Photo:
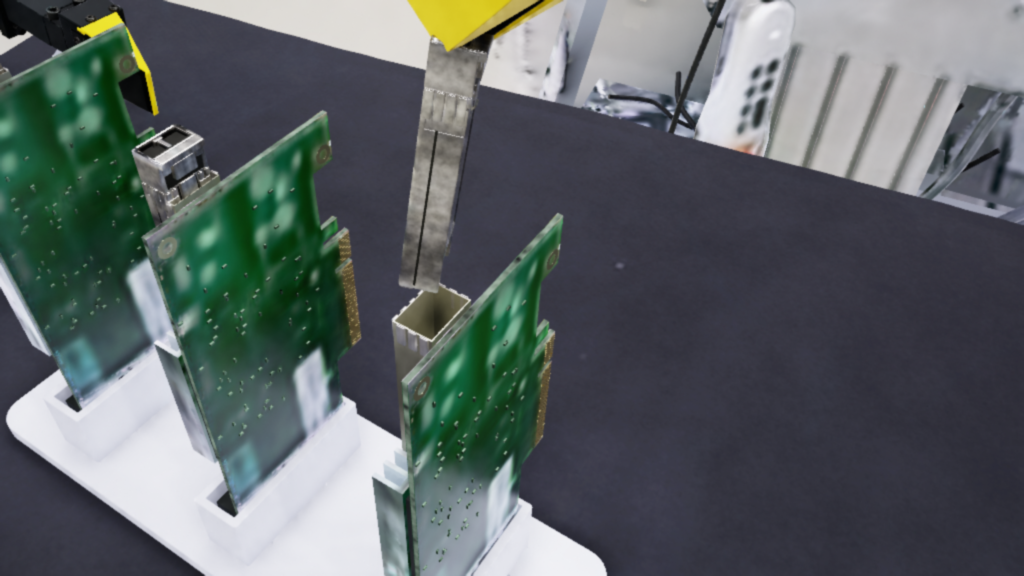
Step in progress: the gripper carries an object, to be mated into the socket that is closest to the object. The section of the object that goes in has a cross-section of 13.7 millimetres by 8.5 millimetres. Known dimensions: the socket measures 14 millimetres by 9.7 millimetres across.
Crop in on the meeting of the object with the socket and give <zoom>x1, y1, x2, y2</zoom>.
<zoom>260, 40, 600, 380</zoom>
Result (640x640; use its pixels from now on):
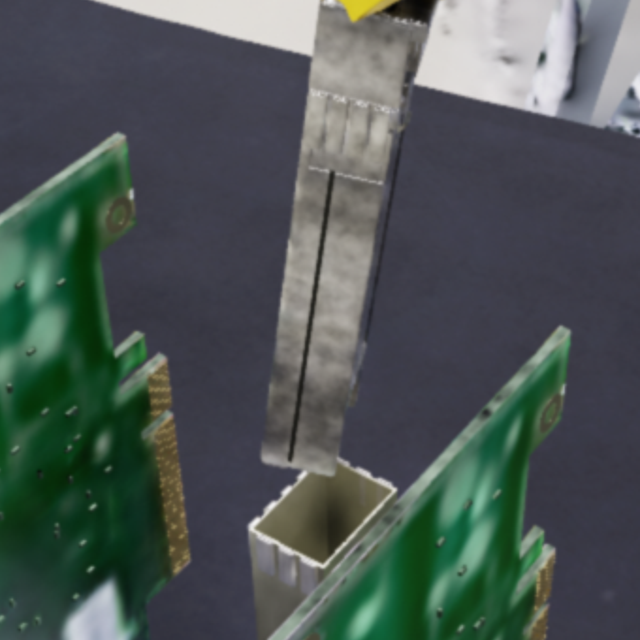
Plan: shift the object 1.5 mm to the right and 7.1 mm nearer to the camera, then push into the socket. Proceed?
Not yet. Tilt the object's upper end 8 degrees to the left and 2 degrees nearer to the camera, pivoting on its leading end. Roll it 24 degrees clockwise, as seen from its upper end. Then make that move, and push it straight in.
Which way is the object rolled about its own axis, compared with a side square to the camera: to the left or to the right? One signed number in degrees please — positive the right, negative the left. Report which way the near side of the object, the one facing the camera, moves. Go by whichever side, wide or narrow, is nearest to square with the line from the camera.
-6
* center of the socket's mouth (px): (324, 509)
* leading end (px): (308, 436)
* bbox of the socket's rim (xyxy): [251, 456, 394, 566]
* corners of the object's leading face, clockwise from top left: (285, 391), (355, 407), (332, 483), (258, 466)
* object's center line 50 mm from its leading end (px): (369, 43)
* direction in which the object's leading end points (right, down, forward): [-0.18, 0.73, 0.66]
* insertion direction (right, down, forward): [-0.04, 0.70, 0.71]
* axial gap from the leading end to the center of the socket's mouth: 4.8 mm
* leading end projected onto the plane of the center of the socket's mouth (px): (309, 465)
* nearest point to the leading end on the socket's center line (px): (323, 480)
